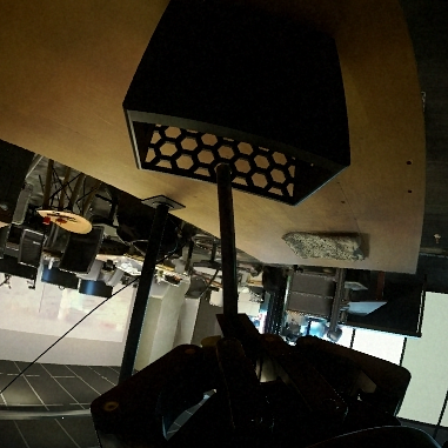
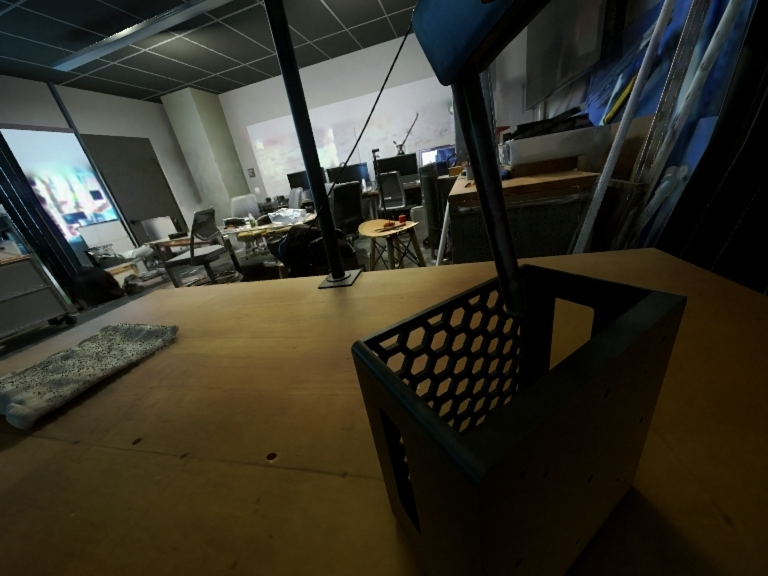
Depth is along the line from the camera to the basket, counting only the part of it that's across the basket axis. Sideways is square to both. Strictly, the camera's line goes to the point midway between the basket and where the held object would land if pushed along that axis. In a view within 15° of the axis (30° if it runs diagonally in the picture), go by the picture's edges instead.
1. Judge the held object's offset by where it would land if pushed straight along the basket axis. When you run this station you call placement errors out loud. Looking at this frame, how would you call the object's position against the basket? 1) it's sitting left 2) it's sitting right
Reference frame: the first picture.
1
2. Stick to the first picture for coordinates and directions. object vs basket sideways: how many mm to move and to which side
3.5 mm, right
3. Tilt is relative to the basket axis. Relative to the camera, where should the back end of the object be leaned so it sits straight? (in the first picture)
Toward the camera
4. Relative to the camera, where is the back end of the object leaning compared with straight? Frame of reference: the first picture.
Away from the camera
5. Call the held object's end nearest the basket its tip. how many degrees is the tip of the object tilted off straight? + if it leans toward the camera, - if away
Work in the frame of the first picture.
+4°
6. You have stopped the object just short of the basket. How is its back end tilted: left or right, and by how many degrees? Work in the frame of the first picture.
Right, 13°
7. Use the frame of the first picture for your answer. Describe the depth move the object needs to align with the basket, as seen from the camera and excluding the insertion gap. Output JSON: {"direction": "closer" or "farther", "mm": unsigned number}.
{"direction": "farther", "mm": 2.6}
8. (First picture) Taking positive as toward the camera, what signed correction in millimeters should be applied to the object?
-2.6 mm
